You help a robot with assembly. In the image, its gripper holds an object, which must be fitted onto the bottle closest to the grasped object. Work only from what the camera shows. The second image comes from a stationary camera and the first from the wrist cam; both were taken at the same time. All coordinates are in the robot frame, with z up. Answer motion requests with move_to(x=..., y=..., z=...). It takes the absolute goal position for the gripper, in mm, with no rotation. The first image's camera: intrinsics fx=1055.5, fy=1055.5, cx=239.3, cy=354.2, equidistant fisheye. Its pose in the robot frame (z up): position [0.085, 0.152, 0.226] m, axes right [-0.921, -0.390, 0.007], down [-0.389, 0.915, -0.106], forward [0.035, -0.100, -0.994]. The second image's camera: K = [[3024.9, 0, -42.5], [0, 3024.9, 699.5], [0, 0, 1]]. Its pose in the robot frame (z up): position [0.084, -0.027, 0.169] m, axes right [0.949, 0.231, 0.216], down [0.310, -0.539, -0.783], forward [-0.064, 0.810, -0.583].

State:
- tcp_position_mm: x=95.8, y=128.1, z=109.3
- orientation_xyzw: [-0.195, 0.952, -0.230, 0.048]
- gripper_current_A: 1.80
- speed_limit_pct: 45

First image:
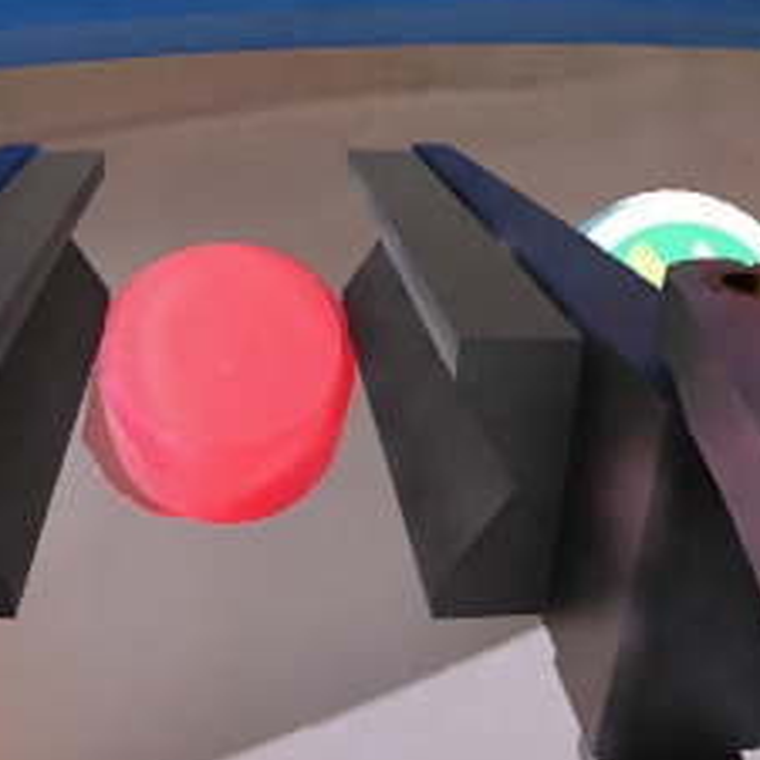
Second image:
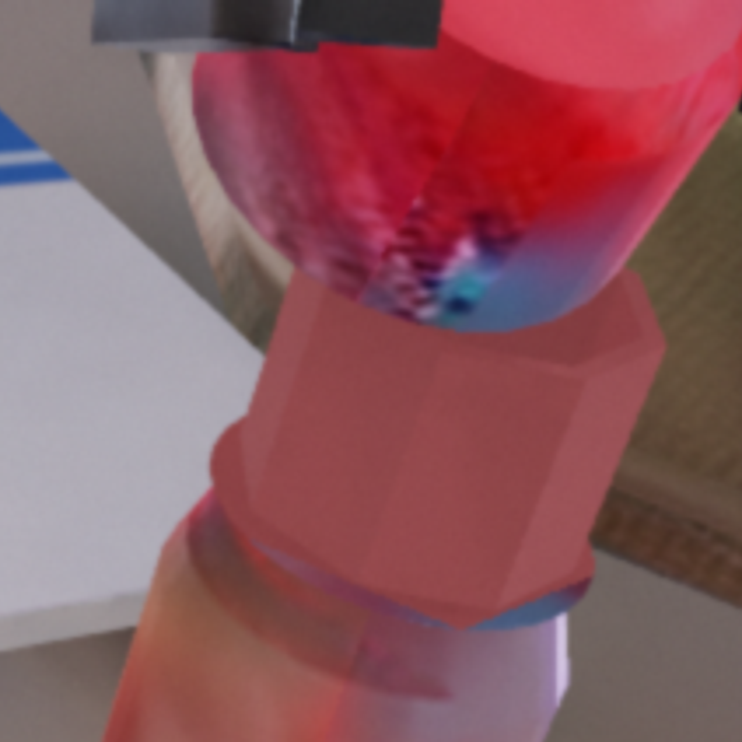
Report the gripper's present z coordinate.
109.3
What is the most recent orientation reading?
[-0.195, 0.952, -0.230, 0.048]
